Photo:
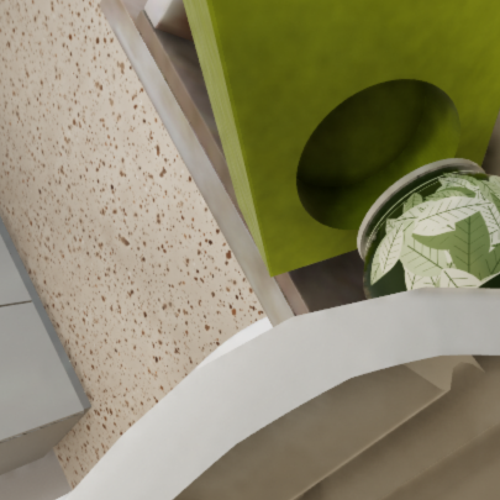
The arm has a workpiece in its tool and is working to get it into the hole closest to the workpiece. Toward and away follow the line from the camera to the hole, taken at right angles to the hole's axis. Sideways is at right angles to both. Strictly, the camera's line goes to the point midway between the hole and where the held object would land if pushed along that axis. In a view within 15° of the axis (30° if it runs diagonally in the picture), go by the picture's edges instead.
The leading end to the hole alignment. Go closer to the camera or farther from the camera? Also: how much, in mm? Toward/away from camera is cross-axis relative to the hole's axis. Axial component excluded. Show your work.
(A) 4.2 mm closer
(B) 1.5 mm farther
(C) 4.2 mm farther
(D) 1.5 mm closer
Leading end at [423, 217], hole at [383, 165]
Gap along the axis ≈ 27.5 mm
Pushed straight in, it lands at [389, 169]
Its miss has a component of 7.2 px farther from the camera
Scale that way ≈ 1.72 px/mm
Offset = 7.2 / 1.72 = 4.2 mm
Answer: A
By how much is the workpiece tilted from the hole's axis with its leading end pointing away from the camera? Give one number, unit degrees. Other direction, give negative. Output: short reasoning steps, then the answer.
If it were straight, the workpiece would be seen about 57° from end-on
It's seen about 58° from end-on
Its back end leans 58 - 57 = 1° farther from the camera, so its leading end points closer to the camera
Answer: -1
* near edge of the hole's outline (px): [339, 103]
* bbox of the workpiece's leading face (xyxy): [356, 156, 485, 266]
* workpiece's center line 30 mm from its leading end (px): [466, 278]
